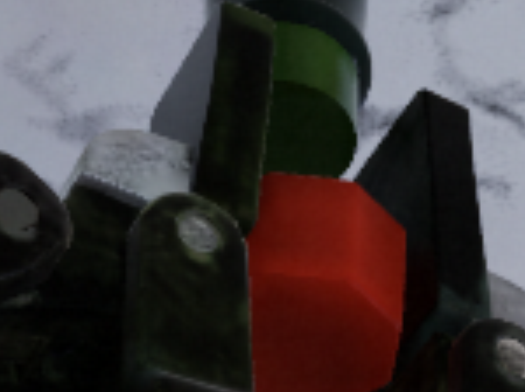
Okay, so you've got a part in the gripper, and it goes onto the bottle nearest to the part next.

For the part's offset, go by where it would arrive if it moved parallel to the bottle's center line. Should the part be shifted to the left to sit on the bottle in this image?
Yes
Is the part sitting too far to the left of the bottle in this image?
No
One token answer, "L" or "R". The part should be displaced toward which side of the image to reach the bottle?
L
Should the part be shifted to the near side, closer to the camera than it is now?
No
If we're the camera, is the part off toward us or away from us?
toward us
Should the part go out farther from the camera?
Yes
